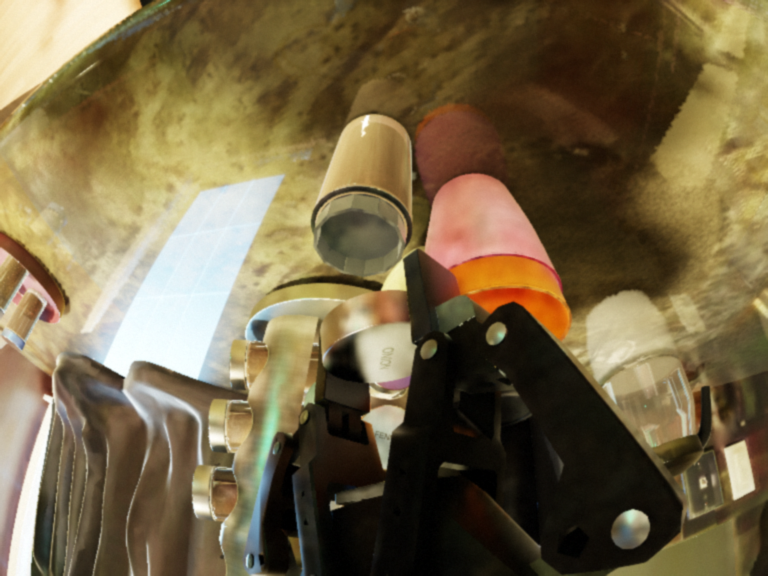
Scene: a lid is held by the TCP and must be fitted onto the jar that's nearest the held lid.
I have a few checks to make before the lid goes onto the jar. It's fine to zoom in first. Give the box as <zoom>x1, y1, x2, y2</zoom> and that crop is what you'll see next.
<zoom>230, 150, 480, 400</zoom>
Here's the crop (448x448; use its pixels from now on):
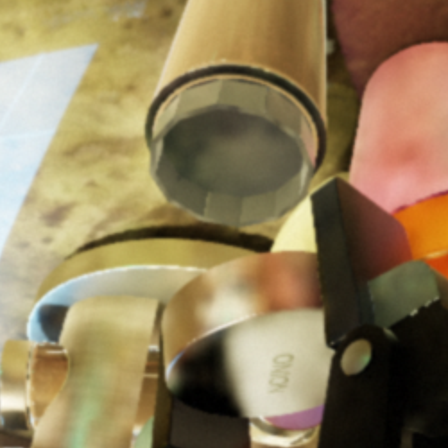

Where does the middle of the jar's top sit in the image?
[230, 170]

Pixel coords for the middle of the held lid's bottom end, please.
[269, 317]

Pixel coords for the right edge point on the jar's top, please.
[313, 180]

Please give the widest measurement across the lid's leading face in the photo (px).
215 px

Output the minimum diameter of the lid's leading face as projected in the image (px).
115 px

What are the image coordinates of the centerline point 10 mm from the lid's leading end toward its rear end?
[277, 361]

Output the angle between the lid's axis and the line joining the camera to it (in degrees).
58°

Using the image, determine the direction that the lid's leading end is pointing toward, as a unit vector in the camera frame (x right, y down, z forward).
[-0.16, -0.77, 0.62]

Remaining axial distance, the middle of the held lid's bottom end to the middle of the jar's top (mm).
32 mm

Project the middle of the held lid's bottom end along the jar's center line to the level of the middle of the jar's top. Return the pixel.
[278, 203]

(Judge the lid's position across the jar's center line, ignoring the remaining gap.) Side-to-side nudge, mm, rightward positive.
-12 mm

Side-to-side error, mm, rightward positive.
12 mm

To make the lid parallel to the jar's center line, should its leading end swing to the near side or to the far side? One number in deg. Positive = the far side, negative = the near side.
0

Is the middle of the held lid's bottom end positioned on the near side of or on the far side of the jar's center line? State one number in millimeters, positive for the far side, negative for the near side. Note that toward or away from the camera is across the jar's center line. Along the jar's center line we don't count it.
9

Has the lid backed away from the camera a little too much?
Yes

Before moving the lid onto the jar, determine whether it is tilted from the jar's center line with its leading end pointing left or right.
Left

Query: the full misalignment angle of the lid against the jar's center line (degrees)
12°
